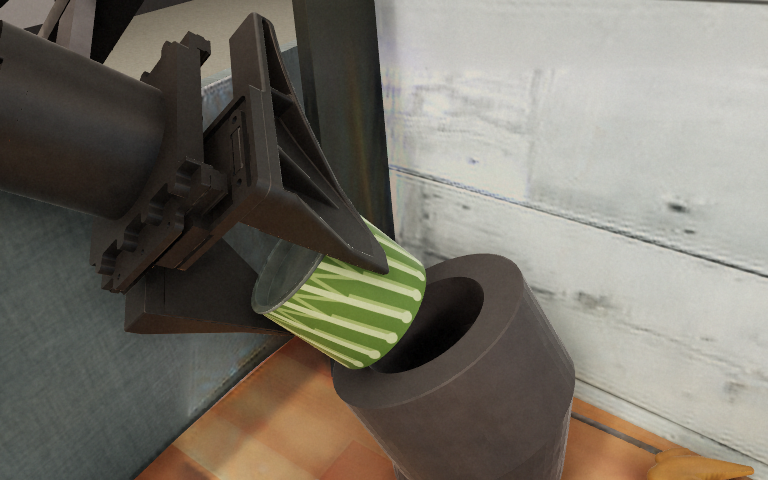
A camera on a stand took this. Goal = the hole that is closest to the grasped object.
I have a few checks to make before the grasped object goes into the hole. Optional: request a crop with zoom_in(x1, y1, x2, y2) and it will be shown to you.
zoom_in(200, 120, 510, 430)
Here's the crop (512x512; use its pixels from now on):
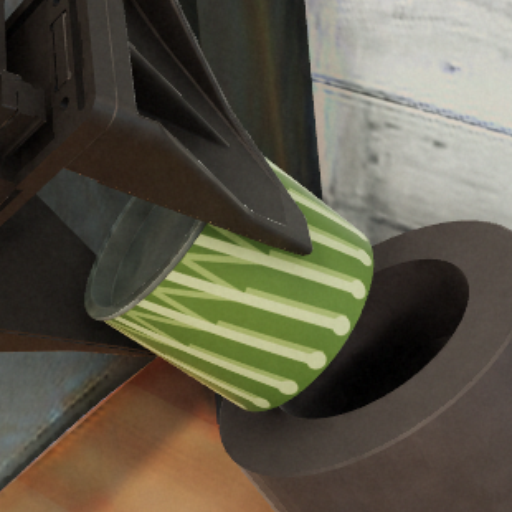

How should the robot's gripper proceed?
Tilt the grasped object's back end 16.6 degrees right and 3.9 degrees away from the camera, pivoting on its leading end. Move the grasped object 14 mm right and 9 mm toward the camera. Then guide it straight in.

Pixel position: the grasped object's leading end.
(298, 316)

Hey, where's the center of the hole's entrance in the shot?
(367, 333)

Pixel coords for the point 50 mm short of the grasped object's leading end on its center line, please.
(173, 228)

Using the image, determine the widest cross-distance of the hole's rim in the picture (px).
227 px

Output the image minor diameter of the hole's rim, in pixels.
111 px

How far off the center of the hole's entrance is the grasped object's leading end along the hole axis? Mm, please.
14 mm

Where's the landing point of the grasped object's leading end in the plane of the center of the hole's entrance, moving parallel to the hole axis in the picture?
(322, 349)

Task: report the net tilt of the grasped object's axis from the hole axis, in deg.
17.1 degrees
